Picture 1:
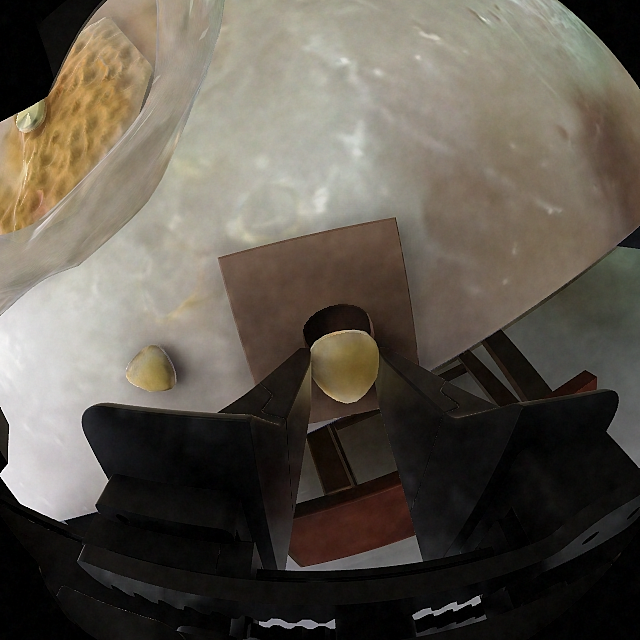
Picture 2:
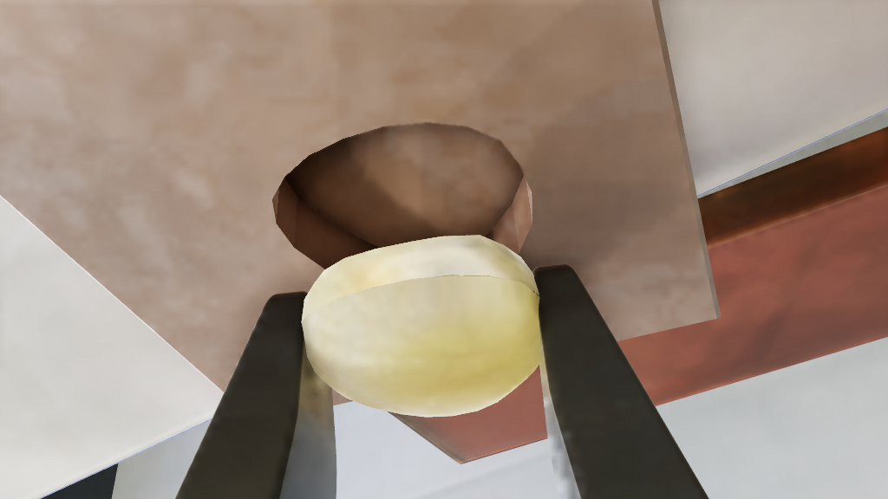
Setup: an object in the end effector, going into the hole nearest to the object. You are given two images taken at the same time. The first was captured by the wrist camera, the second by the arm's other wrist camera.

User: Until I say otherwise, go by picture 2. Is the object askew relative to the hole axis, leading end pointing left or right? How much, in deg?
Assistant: 1° left

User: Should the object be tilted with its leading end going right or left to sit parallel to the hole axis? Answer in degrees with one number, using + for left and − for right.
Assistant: -1

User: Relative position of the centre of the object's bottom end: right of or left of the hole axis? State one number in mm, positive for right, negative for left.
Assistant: 1.7

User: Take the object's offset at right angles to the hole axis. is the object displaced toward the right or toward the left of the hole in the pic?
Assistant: toward the right

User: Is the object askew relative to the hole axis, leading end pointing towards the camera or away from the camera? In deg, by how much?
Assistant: 11° towards

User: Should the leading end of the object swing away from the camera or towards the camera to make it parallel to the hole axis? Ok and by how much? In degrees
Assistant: 11° away

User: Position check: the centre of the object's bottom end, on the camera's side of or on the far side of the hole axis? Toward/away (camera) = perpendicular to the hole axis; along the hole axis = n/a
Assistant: far side

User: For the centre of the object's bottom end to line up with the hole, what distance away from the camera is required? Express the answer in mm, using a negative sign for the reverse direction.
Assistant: -4.2
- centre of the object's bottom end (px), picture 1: [345, 359]
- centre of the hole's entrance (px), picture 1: [340, 343]
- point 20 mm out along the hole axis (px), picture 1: [346, 363]
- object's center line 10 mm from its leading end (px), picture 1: [348, 375]
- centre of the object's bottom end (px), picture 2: [434, 287]
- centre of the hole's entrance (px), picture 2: [414, 226]
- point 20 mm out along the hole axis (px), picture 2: [421, 390]
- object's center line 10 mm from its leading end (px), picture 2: [441, 376]
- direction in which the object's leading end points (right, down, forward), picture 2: [-0.08, -0.89, 0.46]
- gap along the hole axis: 5.1 mm
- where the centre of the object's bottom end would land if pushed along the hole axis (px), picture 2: [432, 250]
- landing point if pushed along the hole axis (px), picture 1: [343, 354]

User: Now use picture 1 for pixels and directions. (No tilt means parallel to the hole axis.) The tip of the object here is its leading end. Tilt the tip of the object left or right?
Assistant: Left

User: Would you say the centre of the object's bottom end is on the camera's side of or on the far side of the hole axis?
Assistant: far side

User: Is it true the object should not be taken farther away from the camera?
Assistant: Yes
